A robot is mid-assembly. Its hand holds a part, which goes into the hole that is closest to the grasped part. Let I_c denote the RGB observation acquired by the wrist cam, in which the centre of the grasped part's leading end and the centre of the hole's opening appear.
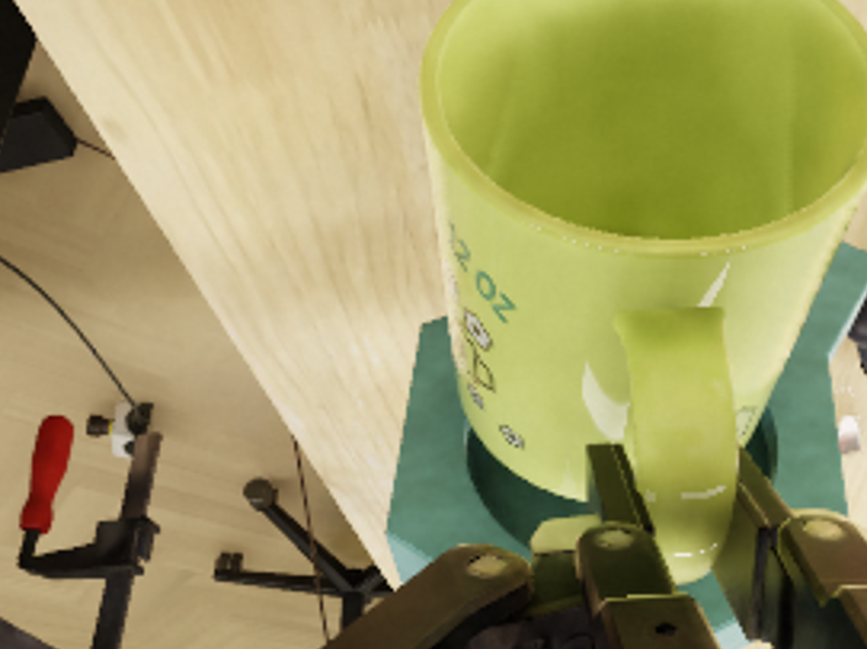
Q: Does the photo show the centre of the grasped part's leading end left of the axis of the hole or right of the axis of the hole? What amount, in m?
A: left, 0.0052 m
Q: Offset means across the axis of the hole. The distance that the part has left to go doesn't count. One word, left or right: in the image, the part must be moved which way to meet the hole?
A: right
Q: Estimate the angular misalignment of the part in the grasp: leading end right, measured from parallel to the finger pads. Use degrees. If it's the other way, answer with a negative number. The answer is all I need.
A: 0
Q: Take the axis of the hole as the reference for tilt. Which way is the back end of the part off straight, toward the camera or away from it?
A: Toward the camera, by 2°.
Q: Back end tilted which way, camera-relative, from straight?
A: Toward the camera.
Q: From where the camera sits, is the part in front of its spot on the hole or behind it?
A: behind
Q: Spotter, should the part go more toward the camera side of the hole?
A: Yes
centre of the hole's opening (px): [620, 433]
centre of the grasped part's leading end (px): [610, 366]
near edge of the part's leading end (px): [590, 504]
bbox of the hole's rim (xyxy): [464, 311, 777, 578]
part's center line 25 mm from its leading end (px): [618, 310]
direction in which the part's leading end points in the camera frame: [-0.01, 0.49, 0.87]
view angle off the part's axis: 34°
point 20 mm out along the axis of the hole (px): [626, 393]
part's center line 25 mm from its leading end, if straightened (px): [617, 307]
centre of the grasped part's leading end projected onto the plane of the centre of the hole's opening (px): [605, 403]
